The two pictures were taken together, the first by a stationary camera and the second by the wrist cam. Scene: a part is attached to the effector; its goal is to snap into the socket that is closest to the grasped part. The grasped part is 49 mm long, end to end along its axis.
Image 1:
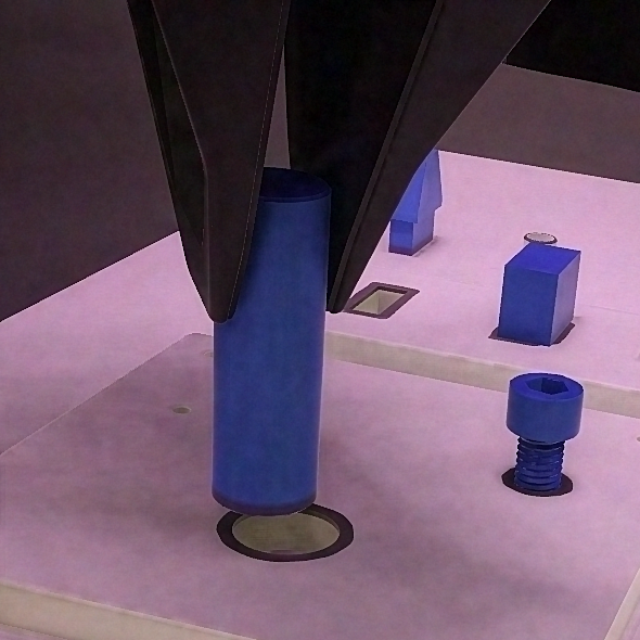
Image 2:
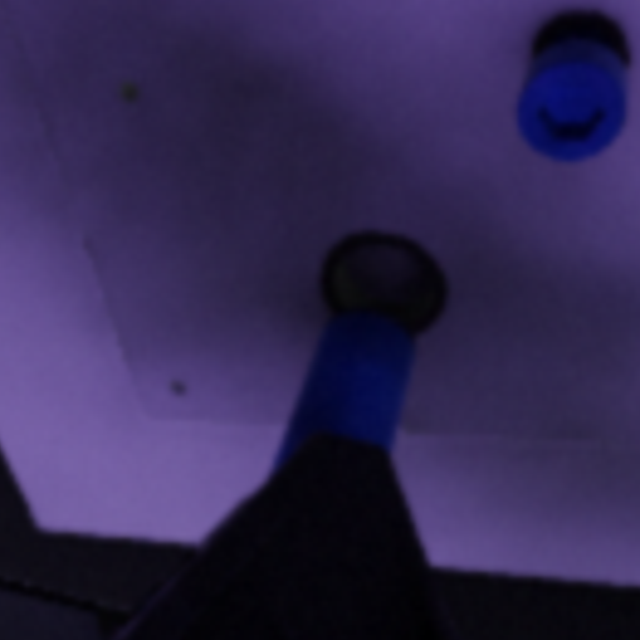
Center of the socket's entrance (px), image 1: (286, 530)
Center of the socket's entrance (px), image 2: (383, 288)
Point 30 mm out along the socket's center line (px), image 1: (291, 354)
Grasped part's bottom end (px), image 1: (264, 494)
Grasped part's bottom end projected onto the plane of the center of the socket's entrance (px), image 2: (378, 315)
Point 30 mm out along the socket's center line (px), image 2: (342, 401)

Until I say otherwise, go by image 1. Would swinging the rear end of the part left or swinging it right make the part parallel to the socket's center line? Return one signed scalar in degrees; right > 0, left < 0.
-1

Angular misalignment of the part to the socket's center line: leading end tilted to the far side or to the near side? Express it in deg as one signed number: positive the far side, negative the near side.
1
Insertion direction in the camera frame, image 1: [-0.10, 0.89, 0.45]
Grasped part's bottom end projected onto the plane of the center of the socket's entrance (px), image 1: (263, 542)

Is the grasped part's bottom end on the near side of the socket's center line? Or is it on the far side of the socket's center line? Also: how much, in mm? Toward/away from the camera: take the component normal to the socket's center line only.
Near side, 5 mm

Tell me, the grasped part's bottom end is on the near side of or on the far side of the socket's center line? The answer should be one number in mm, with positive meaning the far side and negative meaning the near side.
-5
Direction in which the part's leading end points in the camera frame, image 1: [-0.12, 0.87, 0.47]

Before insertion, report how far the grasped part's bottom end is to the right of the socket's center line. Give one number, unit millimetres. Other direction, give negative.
-4

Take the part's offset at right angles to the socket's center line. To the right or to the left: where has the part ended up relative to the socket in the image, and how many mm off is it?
To the left, 4 mm
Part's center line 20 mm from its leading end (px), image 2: (343, 424)
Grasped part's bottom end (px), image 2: (368, 344)
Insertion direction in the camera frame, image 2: [0.27, -0.61, 0.74]
